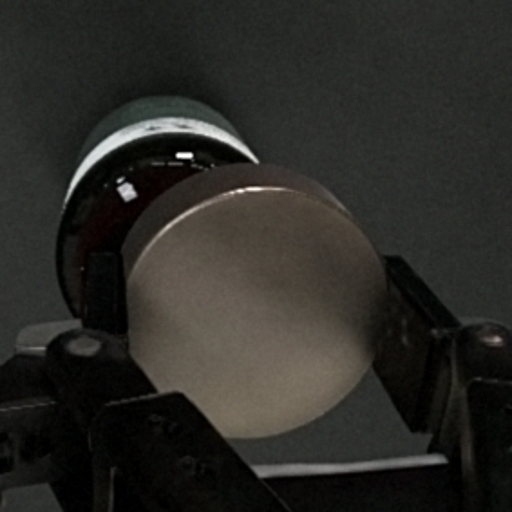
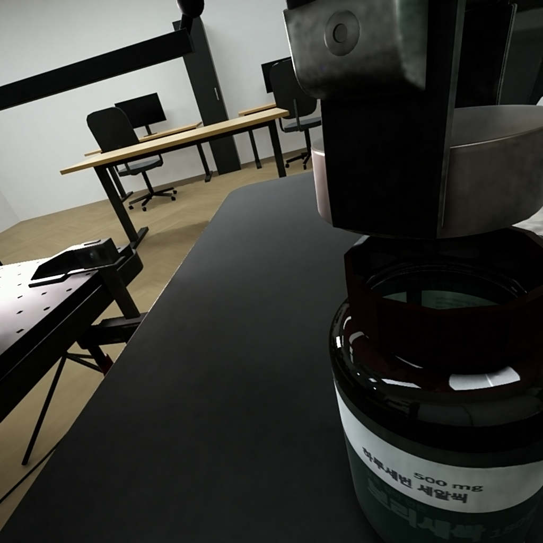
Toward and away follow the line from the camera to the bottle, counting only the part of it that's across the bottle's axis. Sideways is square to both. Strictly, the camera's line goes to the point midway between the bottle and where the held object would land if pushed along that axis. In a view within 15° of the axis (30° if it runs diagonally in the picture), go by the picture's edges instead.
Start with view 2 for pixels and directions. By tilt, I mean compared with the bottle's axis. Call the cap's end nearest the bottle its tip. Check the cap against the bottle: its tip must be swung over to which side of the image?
Right
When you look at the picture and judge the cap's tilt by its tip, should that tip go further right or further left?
The tip should go further right.
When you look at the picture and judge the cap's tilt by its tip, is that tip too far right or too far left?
The tip is too far left.
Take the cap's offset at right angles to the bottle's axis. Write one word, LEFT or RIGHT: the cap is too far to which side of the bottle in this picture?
LEFT
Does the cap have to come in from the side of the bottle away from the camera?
Yes
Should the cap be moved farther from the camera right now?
No
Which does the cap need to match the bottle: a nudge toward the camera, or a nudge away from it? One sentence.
It needs a nudge toward the camera.
